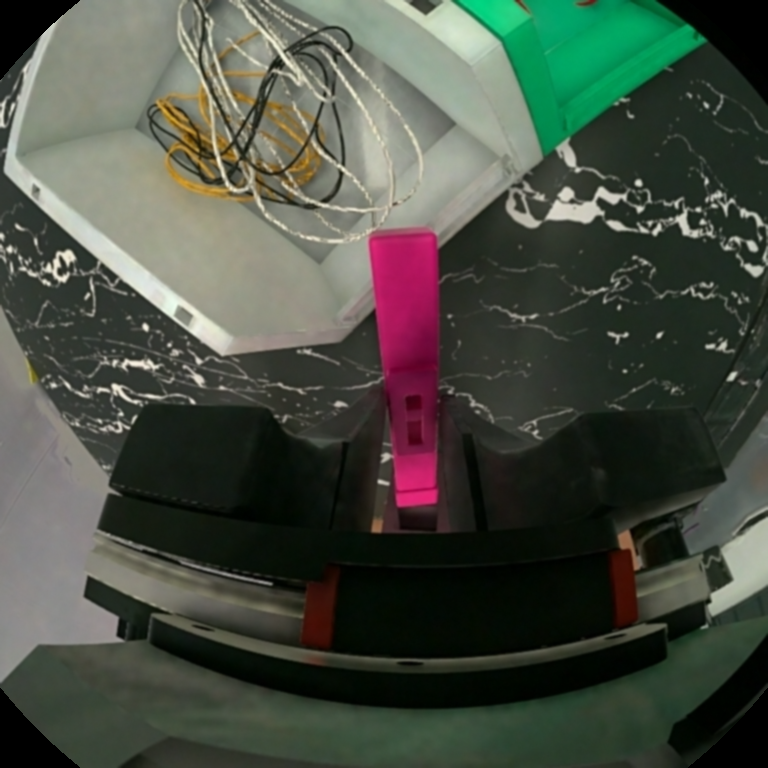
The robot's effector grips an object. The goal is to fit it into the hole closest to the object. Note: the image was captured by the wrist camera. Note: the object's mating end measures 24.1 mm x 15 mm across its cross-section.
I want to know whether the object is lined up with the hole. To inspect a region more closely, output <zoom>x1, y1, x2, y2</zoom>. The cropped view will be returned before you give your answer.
<zoom>310, 390, 480, 560</zoom>
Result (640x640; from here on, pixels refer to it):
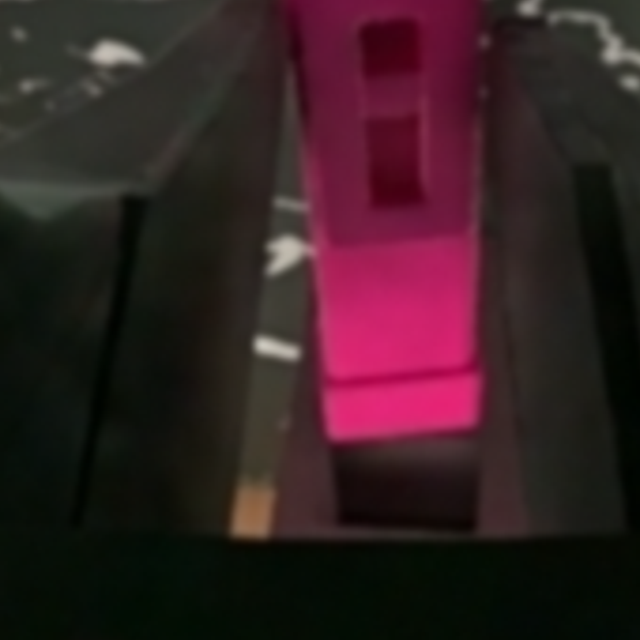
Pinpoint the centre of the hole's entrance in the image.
(400, 482)
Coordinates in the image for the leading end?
(399, 397)
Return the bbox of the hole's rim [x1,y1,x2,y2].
[312, 430, 484, 535]
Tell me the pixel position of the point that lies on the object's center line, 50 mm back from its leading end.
(393, 200)
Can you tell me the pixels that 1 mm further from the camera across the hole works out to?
5.0
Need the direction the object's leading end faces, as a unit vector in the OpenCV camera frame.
[0.09, 0.77, 0.63]
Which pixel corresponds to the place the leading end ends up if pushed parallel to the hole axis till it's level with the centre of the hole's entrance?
(402, 454)
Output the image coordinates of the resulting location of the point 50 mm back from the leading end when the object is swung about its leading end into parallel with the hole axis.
(390, 200)
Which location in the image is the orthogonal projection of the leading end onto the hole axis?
(397, 426)
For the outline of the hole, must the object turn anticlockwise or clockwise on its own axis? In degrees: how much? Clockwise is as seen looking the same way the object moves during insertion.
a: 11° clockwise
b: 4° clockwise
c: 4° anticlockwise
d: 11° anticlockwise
a
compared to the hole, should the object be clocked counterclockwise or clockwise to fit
clockwise
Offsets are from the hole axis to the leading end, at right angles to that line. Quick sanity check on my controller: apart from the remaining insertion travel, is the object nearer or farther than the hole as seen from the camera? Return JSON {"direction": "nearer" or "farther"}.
{"direction": "farther"}
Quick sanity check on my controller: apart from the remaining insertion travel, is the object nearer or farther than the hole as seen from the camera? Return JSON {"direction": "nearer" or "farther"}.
{"direction": "farther"}
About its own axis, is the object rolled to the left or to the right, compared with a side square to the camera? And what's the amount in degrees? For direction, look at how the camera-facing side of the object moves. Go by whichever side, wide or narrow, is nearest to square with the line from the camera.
right, 5°
